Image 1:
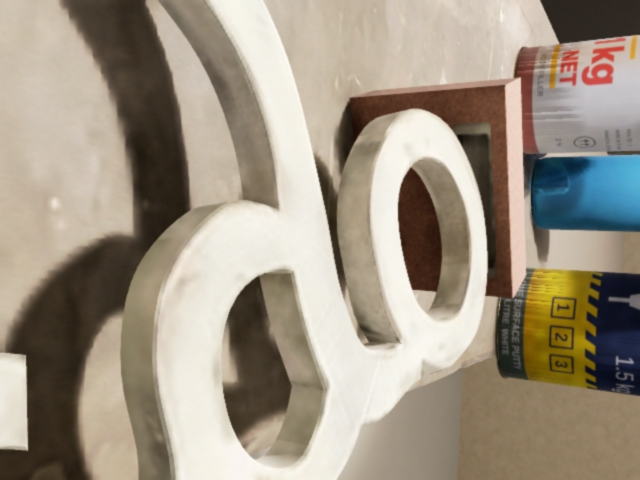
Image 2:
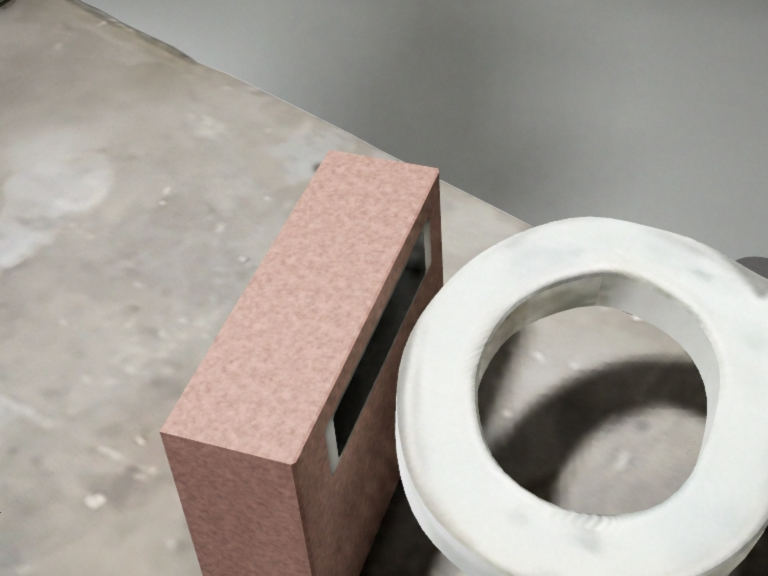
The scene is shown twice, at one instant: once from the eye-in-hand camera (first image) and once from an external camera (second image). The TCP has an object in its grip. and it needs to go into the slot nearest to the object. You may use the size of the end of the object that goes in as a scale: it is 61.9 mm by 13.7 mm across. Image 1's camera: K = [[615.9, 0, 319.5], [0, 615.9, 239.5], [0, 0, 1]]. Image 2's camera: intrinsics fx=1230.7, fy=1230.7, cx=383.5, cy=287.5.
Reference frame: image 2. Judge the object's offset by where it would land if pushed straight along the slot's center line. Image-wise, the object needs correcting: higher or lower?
Higher

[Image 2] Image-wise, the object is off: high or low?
Low

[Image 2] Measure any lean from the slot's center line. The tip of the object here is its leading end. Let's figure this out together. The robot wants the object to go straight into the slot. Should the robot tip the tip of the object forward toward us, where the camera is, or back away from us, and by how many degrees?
Back away from us, 9 degrees.

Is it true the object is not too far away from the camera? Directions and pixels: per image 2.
Yes

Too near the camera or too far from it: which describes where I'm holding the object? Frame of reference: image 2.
Too near the camera.
